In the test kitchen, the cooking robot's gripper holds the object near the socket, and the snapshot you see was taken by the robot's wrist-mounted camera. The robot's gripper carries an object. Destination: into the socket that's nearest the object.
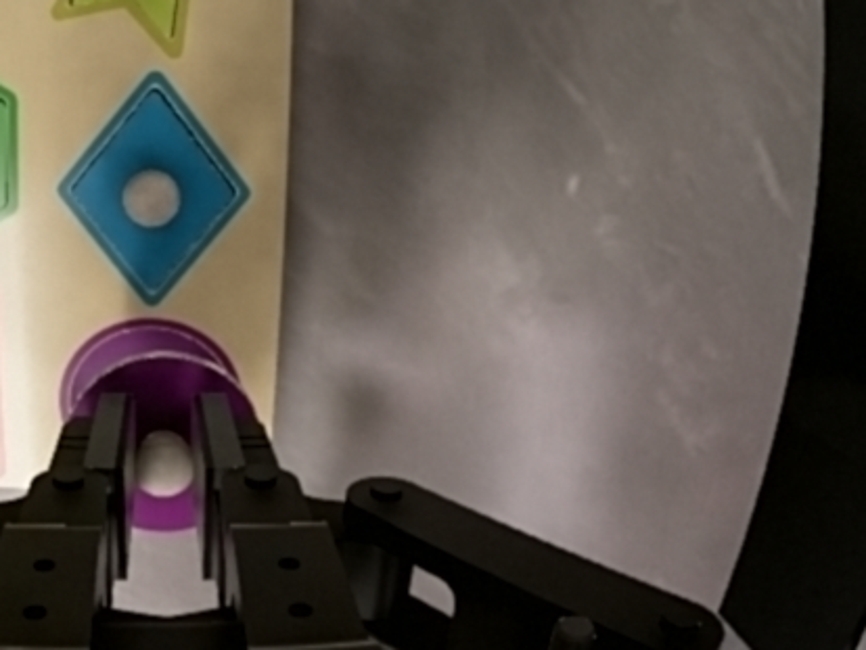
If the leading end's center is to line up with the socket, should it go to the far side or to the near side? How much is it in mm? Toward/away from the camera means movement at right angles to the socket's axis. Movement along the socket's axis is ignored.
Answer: Far side, 8.1 mm
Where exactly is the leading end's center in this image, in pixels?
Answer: x=163, y=442
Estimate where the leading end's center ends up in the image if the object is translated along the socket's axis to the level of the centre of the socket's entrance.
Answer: x=165, y=377
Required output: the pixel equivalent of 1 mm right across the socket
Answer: 3.8
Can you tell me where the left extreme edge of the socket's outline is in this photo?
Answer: x=69, y=400
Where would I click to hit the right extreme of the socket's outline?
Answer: x=232, y=408
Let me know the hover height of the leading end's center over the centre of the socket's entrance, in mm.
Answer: 37.2 mm
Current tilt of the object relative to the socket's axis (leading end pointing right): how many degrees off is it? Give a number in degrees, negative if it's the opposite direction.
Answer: -0.3
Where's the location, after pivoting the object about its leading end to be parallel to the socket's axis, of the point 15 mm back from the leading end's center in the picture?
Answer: x=162, y=476
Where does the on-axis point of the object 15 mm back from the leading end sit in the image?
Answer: x=163, y=474
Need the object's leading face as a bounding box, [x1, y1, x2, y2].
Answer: [66, 351, 260, 524]
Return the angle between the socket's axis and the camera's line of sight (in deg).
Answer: 24.6 deg
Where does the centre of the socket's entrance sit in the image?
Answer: x=150, y=405
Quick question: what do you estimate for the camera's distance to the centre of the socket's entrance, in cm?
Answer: 20.6 cm
